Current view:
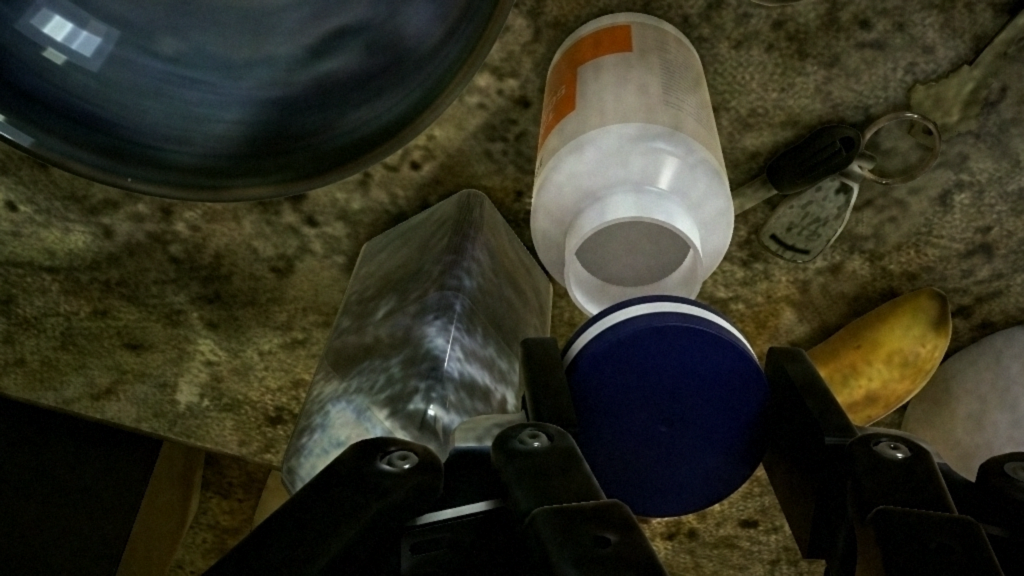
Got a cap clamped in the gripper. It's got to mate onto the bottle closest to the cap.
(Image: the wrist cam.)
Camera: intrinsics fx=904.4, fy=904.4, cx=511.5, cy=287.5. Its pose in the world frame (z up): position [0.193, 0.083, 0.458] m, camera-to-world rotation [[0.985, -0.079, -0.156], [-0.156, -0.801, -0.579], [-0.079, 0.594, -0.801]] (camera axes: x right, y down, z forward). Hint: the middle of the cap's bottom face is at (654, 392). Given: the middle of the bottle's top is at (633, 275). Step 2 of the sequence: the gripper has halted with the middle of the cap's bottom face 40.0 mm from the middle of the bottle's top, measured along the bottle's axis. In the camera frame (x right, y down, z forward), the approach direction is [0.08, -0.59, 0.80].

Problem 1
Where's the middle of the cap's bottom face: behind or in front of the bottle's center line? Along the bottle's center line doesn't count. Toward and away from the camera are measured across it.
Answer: In front
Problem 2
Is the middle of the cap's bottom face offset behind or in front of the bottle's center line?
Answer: In front
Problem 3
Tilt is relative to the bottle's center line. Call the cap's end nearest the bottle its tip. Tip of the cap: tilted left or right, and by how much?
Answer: Left by 7°
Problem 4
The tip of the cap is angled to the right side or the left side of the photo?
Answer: It is angled to the left side.
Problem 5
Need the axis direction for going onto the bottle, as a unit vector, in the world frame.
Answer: [0.00, 0.00, -1.00]
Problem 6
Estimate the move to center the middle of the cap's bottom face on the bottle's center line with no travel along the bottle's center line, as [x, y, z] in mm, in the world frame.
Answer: [-2.9, -0.6, 0.0]
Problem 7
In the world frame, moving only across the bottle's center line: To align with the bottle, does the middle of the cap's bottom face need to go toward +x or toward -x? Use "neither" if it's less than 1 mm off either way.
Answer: -x
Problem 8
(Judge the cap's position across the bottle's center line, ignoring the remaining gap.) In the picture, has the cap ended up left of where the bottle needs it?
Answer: No
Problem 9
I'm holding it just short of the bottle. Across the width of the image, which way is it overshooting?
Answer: To the right.
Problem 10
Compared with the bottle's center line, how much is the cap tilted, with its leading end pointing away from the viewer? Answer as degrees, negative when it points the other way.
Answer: 17
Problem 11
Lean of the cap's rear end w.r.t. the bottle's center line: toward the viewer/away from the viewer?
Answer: Toward
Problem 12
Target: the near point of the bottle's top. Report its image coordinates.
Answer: (629, 215)
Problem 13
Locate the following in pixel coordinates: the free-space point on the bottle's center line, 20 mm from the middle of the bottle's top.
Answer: (636, 330)
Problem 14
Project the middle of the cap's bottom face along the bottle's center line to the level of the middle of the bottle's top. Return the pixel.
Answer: (646, 271)
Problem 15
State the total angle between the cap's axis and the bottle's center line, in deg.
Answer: 19°
